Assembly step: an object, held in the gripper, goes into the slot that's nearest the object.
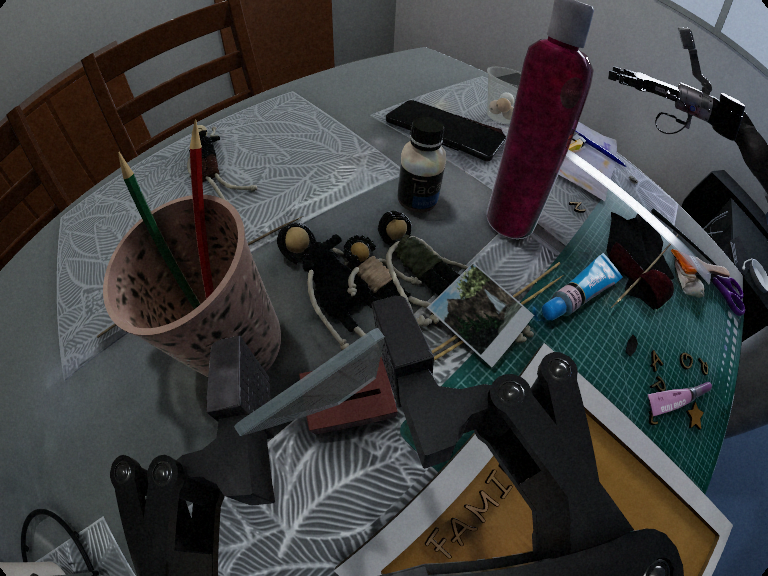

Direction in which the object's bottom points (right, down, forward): [-0.03, 0.31, 0.95]
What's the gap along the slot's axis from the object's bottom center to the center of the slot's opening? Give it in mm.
Can't tell exactly when looking along the axis: roughly 0 to 13 mm. A side view would settle it.
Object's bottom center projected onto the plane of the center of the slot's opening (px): (357, 392)
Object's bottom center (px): (356, 390)
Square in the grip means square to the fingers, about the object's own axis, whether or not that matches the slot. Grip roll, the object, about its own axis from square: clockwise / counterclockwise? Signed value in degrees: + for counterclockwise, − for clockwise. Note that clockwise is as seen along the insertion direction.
21
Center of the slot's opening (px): (357, 395)
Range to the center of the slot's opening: 22.1 cm
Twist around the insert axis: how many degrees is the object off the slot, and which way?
23°, counterclockwise
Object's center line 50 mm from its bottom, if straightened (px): (352, 368)
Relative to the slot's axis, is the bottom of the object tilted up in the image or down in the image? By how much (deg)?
Up, 13 degrees
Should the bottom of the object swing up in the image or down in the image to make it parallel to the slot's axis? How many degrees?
Down, 13 degrees
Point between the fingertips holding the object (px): (315, 352)
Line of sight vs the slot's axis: 13 degrees
